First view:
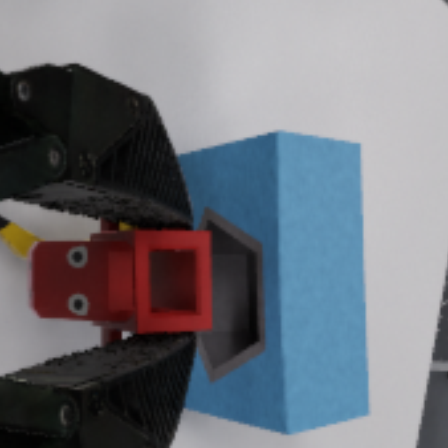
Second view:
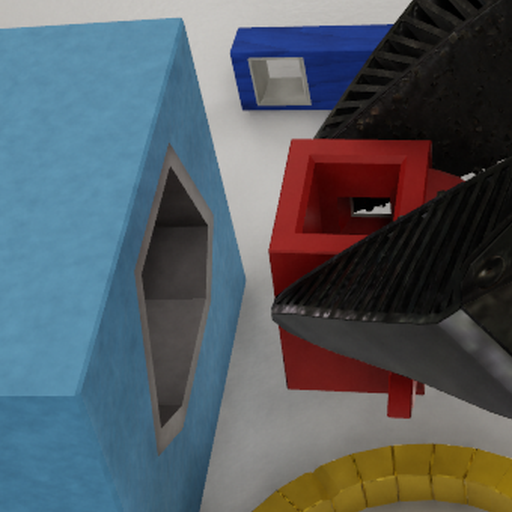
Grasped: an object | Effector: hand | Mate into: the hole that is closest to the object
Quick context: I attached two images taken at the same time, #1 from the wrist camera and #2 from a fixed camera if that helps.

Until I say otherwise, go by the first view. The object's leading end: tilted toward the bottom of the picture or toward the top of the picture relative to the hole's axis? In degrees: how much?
Down, 1°
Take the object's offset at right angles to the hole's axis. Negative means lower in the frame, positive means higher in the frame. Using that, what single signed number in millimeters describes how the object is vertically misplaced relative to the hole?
+5.6 mm
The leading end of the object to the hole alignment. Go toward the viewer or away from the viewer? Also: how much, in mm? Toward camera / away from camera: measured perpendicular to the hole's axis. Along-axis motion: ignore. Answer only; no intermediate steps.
Away, 11.0 mm
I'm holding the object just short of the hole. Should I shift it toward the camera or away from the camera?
I should shift it away from the camera.
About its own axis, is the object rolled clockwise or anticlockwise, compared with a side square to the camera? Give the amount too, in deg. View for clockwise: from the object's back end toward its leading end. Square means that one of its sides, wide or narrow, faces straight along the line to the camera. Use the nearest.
Clockwise, 1°
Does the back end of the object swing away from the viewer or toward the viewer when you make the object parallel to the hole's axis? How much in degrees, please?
Toward, 4°
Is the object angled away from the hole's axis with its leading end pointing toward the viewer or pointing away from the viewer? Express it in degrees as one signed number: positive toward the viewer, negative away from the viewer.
4
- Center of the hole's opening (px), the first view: [225, 295]
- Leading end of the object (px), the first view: [183, 279]
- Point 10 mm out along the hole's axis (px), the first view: [201, 296]
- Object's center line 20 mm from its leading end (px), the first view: [123, 280]
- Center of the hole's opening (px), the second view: [176, 287]
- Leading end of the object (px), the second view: [288, 265]
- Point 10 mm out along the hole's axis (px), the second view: [228, 286]
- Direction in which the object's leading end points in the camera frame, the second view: [-0.98, -0.04, 0.21]
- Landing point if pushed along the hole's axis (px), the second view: [158, 268]
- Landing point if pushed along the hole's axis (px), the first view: [244, 278]
